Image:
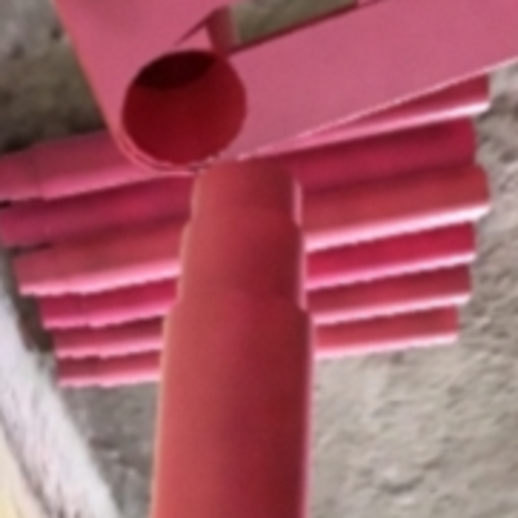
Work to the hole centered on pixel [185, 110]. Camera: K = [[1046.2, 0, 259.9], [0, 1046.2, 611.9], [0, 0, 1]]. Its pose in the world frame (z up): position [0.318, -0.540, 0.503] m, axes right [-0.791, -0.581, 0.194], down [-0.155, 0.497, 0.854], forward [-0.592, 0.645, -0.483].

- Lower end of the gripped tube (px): [247, 191]
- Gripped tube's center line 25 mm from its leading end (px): [239, 329]
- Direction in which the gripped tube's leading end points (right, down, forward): [0.05, -0.98, 0.20]
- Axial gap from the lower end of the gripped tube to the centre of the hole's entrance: 15 mm
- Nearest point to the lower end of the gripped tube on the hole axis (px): [199, 167]
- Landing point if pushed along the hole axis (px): [231, 135]
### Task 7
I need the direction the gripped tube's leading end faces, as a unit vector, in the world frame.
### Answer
[0.00, -0.39, -0.92]
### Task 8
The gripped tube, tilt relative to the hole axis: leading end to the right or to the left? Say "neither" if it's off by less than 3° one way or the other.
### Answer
Right
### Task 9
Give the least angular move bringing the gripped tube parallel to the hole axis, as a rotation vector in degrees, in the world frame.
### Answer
[23, 0, 0]
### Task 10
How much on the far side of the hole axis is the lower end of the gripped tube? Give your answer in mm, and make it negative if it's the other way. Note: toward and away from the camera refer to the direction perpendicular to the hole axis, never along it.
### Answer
7
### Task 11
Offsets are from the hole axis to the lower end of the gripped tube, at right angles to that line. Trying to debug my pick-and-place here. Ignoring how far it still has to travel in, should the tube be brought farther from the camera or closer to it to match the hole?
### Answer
Closer
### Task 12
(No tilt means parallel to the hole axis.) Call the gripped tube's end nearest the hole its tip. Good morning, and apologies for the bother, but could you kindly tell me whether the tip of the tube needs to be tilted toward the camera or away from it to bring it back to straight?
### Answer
Away
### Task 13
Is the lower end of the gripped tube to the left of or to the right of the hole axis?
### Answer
Right
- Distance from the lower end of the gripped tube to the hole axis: 10 mm
